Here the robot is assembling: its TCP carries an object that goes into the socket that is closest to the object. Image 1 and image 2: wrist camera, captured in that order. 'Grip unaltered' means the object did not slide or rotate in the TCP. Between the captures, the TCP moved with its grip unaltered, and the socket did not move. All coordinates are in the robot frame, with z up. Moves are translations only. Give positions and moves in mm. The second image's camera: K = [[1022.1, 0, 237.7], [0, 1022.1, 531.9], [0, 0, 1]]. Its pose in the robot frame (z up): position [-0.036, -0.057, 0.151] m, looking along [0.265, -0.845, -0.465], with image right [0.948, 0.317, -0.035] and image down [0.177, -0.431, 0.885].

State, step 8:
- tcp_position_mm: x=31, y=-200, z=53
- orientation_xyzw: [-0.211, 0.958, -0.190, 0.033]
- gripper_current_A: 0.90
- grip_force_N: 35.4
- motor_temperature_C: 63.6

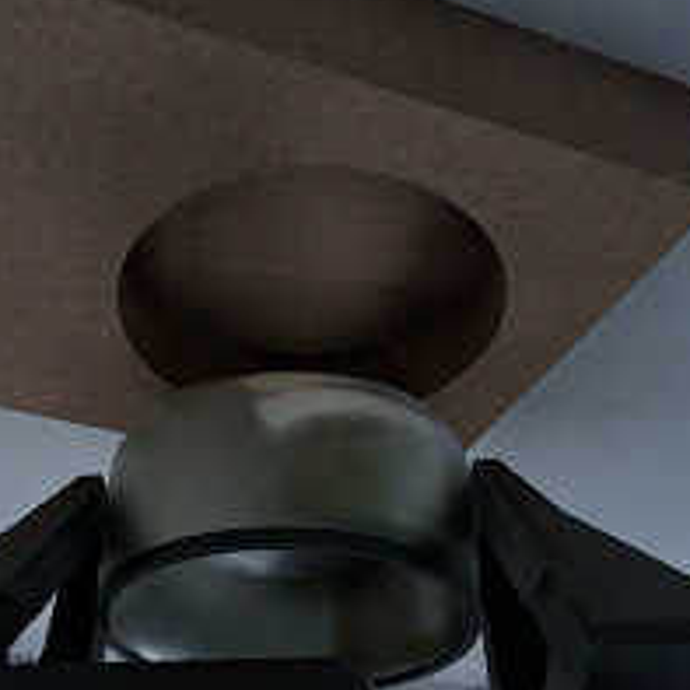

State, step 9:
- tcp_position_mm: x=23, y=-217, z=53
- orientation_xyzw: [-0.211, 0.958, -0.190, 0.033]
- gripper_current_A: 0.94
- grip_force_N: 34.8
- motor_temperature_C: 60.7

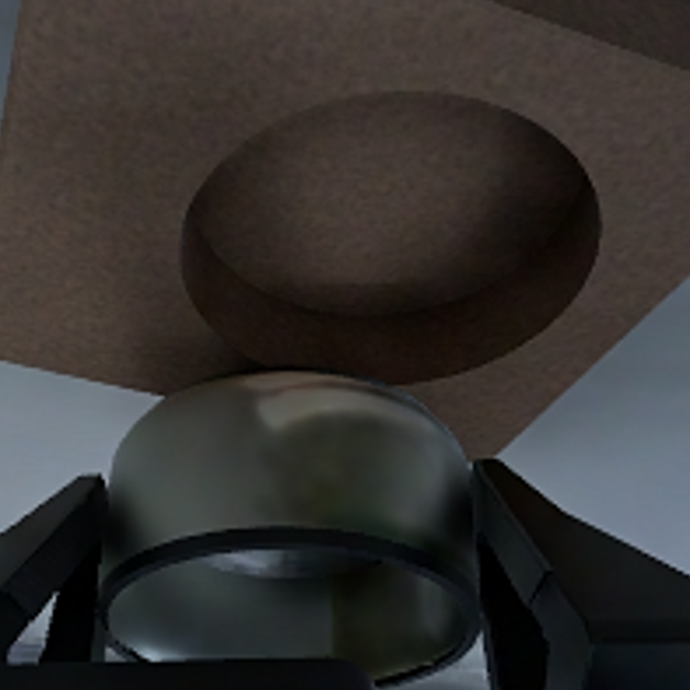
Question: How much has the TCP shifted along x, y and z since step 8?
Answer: x=-8, y=-17, z=0
